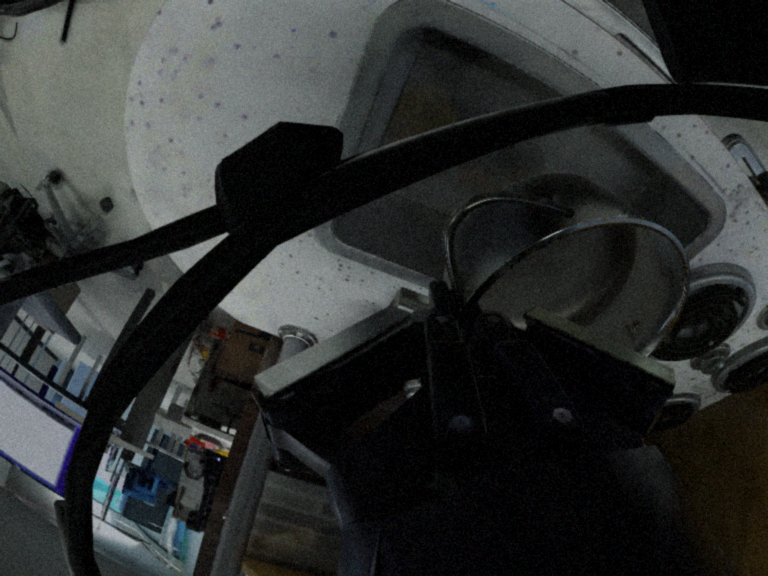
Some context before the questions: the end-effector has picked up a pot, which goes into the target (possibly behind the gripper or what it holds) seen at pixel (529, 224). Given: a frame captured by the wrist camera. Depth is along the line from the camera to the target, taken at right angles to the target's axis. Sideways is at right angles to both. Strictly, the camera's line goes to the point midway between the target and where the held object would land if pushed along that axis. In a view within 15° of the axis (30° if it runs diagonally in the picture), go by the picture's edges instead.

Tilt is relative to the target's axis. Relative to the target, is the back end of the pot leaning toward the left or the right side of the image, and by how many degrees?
Toward the right side, 15 degrees

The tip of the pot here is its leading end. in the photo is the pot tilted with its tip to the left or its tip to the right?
left

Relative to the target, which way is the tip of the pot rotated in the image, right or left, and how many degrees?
Left, 15 degrees

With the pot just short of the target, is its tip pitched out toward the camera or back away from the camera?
Back away from the camera

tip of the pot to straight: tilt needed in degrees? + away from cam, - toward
-5°

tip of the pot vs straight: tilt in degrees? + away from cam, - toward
+5°

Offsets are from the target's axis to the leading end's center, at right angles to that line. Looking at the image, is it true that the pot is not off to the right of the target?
No

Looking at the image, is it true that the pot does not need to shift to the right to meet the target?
Yes

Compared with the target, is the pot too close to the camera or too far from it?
Too far
